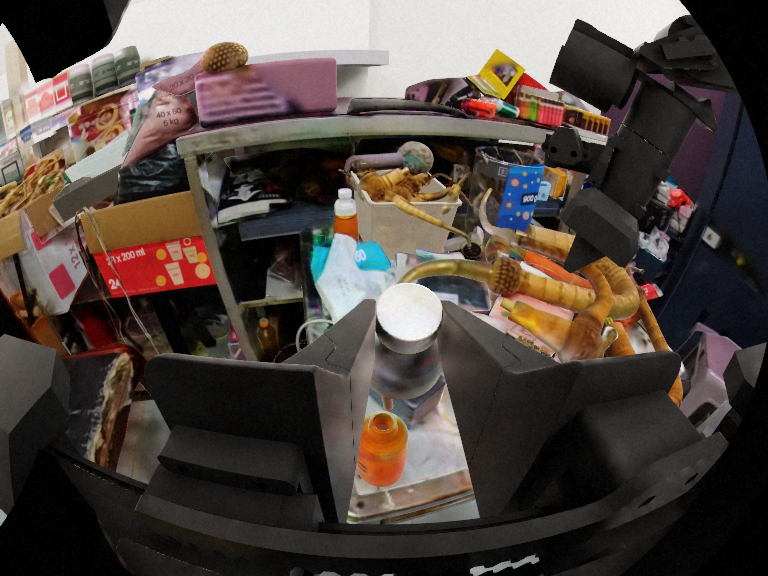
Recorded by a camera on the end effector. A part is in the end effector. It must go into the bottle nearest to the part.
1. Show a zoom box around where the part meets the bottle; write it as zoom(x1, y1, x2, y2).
zoom(310, 360, 410, 460)
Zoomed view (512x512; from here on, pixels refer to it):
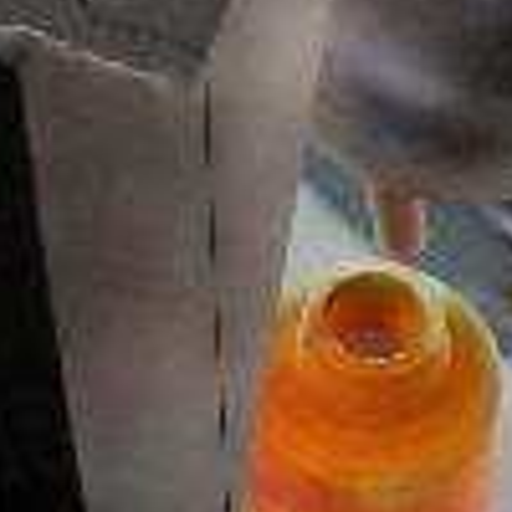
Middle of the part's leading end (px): (400, 235)
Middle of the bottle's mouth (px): (374, 316)
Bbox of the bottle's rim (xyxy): [324, 274, 424, 360]
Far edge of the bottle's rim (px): (377, 273)
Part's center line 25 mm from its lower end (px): (409, 185)
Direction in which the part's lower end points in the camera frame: [-0.03, 0.58, 0.82]

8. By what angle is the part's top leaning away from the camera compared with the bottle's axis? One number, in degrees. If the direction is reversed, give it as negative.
-17

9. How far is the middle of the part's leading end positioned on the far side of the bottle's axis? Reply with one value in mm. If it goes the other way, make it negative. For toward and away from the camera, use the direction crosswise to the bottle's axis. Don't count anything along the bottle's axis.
-0.1

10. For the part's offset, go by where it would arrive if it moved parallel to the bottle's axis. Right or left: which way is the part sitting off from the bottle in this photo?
right

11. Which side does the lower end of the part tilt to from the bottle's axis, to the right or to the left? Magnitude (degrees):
1° left

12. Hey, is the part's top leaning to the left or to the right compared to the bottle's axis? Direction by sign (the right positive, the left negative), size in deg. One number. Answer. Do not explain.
1
